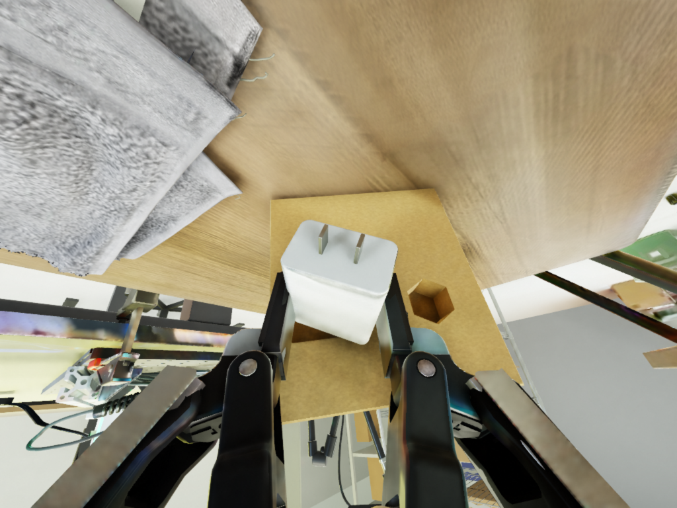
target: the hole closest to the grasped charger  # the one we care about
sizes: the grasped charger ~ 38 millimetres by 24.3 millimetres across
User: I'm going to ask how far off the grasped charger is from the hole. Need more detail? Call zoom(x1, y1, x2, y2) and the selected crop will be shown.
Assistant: zoom(230, 170, 430, 370)
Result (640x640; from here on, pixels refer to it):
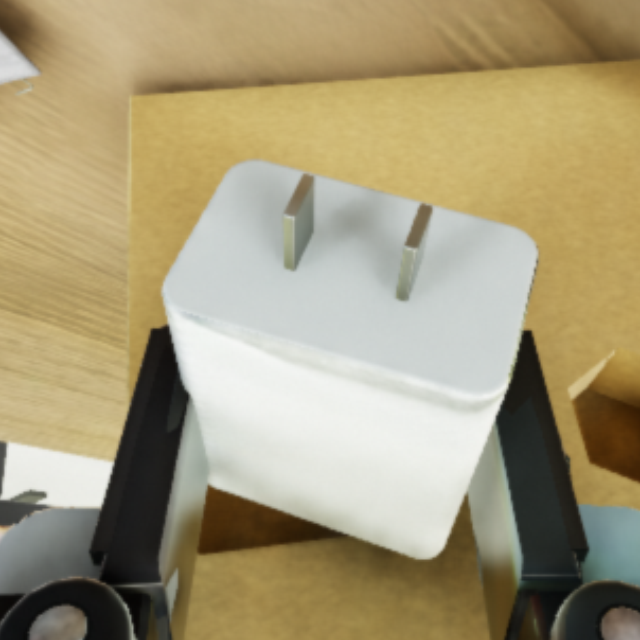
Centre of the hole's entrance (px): (302, 457)
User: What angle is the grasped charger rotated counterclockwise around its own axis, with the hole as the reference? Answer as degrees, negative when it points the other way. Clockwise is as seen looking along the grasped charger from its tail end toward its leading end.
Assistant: -27
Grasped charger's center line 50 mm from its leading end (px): (352, 252)
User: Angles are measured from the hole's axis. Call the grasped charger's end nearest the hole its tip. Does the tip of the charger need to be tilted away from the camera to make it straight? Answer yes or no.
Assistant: yes
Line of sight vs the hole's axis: 17 degrees
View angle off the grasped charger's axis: 24 degrees
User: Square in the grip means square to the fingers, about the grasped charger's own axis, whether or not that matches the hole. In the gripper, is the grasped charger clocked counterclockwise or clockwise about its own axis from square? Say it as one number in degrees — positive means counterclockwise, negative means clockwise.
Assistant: -18
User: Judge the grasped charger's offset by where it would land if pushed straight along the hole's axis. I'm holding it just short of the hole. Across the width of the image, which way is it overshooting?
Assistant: To the right.
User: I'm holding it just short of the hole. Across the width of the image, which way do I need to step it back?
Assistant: To the left.
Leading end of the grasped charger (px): (339, 452)
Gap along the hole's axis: 0.0046 m
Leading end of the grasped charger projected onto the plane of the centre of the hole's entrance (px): (338, 461)
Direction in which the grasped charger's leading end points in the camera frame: [-0.03, 0.61, 0.79]
